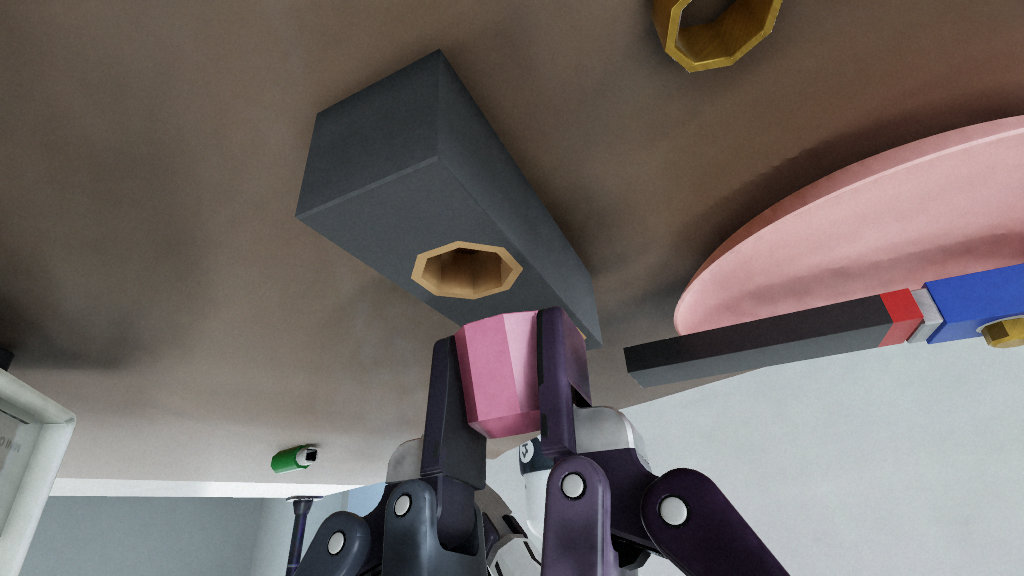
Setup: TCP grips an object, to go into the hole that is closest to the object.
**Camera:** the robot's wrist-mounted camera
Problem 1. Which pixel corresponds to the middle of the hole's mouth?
[466, 273]

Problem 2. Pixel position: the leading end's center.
[505, 324]

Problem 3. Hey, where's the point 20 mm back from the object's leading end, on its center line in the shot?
[517, 394]

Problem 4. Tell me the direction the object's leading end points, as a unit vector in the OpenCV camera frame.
[-0.18, -0.95, 0.28]

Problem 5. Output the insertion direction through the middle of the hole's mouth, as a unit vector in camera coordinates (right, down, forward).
[-0.06, -0.87, 0.48]

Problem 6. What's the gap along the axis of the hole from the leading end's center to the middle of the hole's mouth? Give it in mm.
26.5 mm

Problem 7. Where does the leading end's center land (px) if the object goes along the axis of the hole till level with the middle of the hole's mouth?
[500, 248]

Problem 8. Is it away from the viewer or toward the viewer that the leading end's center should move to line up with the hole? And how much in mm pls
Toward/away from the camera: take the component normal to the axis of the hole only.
14.5 mm away

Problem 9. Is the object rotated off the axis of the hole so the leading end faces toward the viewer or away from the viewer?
Toward

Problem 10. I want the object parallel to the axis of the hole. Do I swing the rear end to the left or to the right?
Left

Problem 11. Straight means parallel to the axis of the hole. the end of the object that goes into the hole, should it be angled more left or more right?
right
